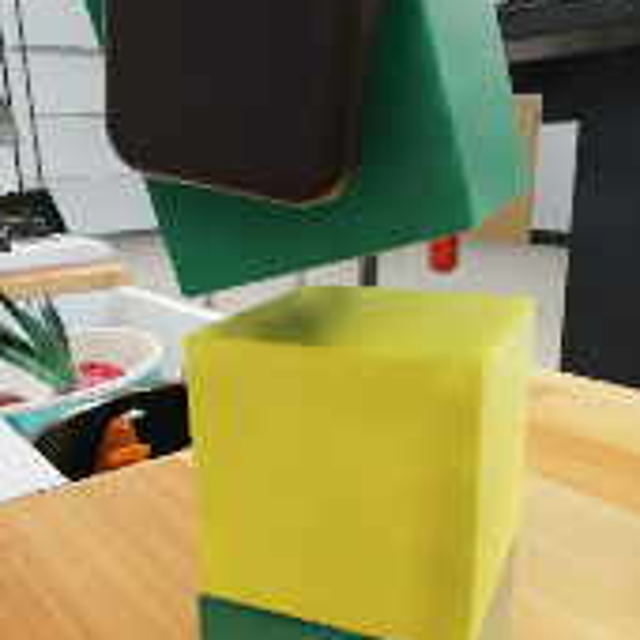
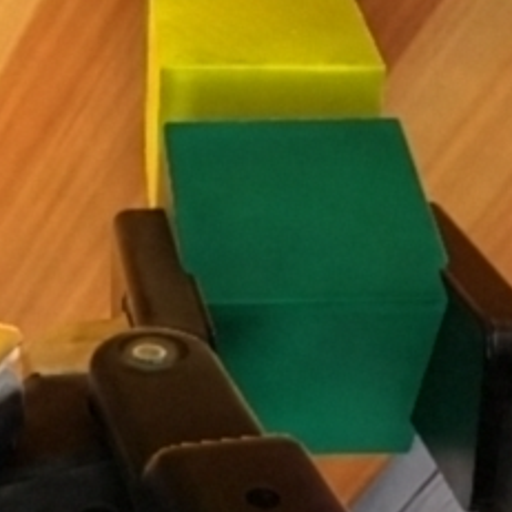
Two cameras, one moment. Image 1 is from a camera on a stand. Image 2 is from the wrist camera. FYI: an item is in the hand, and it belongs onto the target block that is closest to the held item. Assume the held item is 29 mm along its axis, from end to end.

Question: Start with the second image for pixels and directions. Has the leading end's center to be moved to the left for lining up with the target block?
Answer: No
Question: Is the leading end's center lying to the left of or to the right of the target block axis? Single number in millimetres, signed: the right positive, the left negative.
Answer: -0.7
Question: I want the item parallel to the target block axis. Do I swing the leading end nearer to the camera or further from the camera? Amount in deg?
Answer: 15° further
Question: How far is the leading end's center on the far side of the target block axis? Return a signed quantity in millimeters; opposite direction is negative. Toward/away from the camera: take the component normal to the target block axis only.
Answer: 0.5
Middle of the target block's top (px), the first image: [373, 312]
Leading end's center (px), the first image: [369, 240]
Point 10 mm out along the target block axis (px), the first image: [373, 216]
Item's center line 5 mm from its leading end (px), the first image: [356, 192]
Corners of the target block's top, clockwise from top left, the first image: [178, 334], [304, 282], [537, 294], [485, 362]
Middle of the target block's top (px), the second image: [265, 166]
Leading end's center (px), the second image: [268, 200]
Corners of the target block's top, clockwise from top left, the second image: [159, 67], [388, 67], [365, 259], [152, 257]
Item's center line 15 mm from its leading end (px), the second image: [287, 289]
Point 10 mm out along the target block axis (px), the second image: [275, 205]
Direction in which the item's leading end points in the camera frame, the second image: [-0.02, -0.67, 0.74]
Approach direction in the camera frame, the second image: [0.04, -0.46, 0.89]
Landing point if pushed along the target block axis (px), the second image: [261, 170]
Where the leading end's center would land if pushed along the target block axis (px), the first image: [369, 311]
